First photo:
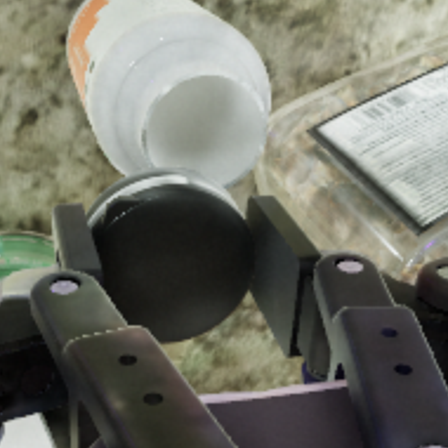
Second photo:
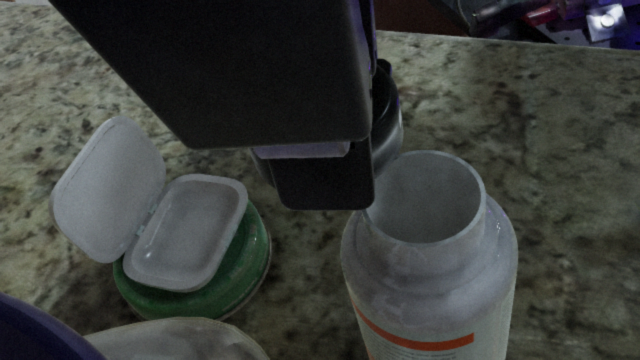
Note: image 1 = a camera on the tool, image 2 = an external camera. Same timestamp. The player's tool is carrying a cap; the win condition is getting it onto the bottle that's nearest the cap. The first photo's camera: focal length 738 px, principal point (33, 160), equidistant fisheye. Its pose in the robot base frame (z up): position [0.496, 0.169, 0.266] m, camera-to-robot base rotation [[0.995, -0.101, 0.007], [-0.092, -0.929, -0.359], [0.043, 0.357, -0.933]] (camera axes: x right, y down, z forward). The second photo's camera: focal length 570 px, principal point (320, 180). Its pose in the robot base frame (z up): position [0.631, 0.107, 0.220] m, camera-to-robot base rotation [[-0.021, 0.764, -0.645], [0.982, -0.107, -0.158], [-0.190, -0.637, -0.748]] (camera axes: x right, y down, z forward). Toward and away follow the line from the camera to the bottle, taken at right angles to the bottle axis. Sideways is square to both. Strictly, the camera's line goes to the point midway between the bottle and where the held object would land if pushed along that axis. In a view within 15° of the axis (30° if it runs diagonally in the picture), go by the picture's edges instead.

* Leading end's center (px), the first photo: (160, 243)
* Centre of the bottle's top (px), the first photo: (205, 134)
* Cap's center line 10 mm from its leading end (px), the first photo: (167, 264)
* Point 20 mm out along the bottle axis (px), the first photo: (229, 164)
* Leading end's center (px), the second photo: (327, 141)
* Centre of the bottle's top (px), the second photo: (421, 195)
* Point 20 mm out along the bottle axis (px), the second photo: (416, 141)
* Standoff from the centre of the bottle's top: 9.7 mm
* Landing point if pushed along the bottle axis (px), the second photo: (333, 165)
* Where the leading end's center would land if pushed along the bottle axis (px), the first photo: (153, 225)
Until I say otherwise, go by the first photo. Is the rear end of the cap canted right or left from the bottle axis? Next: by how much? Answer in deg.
2° left
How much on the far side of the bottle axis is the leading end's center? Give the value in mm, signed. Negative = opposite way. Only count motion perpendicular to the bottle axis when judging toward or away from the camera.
14.2
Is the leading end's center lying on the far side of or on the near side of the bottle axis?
Far side
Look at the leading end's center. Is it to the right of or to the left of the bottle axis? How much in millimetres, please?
22.5 mm left
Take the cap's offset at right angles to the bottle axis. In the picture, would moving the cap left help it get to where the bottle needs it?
No
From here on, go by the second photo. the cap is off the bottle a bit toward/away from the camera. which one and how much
away, 15.8 mm
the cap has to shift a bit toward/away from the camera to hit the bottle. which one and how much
toward, 15.8 mm
